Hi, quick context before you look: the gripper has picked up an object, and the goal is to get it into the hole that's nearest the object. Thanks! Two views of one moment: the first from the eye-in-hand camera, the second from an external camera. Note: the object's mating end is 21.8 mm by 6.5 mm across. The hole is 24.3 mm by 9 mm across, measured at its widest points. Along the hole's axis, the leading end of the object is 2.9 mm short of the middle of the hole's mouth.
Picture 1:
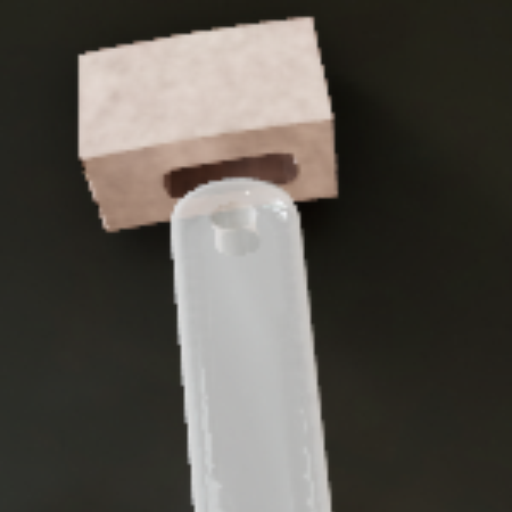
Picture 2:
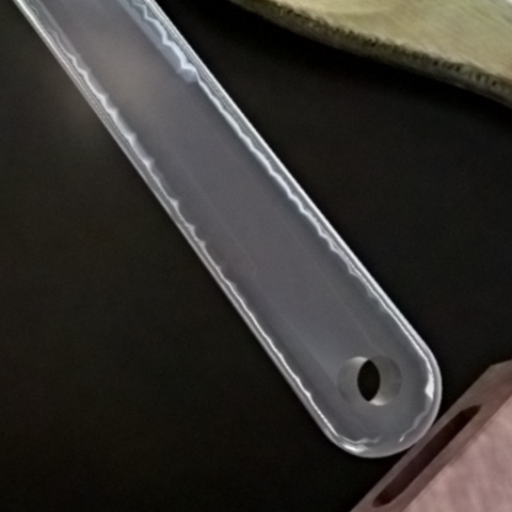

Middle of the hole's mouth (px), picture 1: [231, 176]
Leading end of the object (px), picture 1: [231, 187]
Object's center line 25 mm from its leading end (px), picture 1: [241, 279]
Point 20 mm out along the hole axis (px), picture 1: [241, 257]
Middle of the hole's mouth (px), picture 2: [426, 455]
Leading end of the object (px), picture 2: [414, 440]
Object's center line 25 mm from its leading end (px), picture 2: [319, 316]
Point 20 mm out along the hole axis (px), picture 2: [341, 358]
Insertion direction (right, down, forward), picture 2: [0.65, 0.75, -0.10]
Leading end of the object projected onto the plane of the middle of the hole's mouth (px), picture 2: [427, 454]
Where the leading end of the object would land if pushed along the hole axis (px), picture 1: [229, 176]

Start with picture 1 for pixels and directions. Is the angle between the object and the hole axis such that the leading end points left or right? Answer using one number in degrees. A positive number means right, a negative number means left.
0.4

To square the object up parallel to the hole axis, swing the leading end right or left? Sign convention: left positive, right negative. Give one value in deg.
0.4

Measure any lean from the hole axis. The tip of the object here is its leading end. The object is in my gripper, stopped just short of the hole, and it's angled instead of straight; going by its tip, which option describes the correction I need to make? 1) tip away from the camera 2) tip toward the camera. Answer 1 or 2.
2

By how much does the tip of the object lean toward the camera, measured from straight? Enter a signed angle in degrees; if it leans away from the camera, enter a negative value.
-8.5°

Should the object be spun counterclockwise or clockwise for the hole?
Counterclockwise
